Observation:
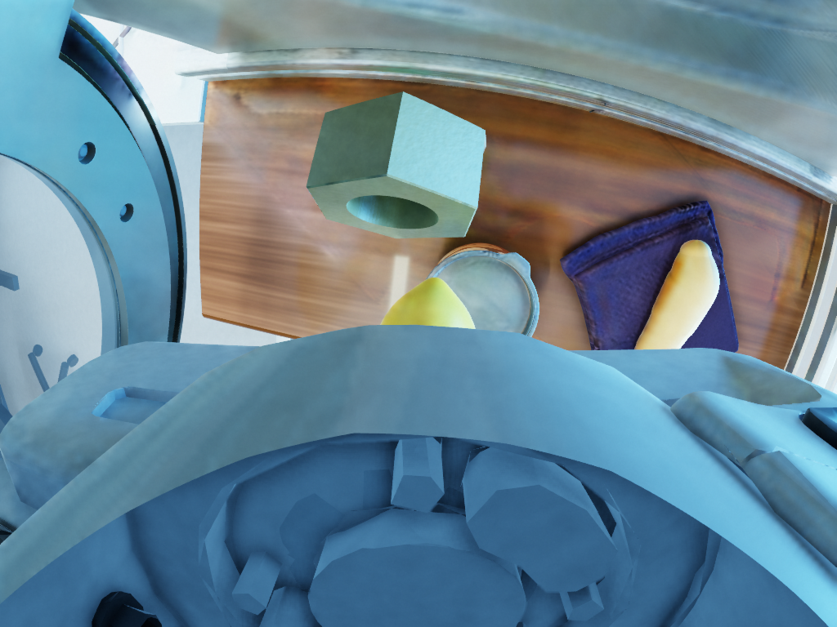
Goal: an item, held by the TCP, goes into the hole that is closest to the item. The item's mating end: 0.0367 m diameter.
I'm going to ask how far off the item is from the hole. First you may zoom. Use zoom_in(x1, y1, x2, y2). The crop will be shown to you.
zoom_in(310, 60, 680, 430)
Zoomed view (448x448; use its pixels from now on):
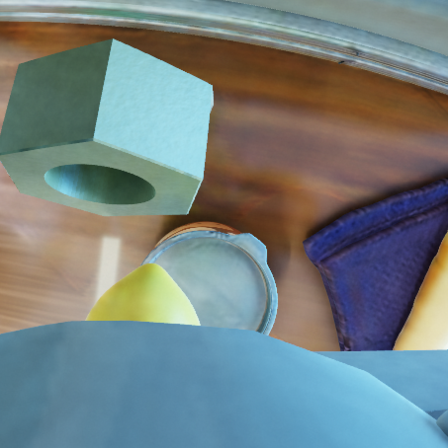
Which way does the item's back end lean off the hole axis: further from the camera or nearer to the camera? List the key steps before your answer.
If it were straight, the item would be seen about 79° from end-on
It's seen about 81° from end-on
Its back end leans 81 - 79 = 2° further from the camera, so its leading end points nearer to the camera
=> further
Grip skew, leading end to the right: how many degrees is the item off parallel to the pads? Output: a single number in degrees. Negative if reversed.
+7
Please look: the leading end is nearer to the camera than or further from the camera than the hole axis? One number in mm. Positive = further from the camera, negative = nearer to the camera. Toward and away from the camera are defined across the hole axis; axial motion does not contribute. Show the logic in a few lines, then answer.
Leading end at (152, 263), hole at (99, 186)
Gap along the axis ≈ 23.9 mm
Pushed straight in, it lands at (162, 194)
Its miss has a component of 1.2 px nearer to the camera
Scale that way ≈ 0.97 px/mm
Offset = 1.2 / 0.97 = 1.2 mm
=> -1.2
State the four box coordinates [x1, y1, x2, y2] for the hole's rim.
[44, 164, 155, 204]
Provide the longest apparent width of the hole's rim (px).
113 px
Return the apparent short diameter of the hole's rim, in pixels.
37 px
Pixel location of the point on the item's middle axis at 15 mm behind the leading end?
(146, 308)
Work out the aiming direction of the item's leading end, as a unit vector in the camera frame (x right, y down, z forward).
[0.13, -0.99, 0.07]
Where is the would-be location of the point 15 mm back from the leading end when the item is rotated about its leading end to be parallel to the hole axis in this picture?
(146, 308)
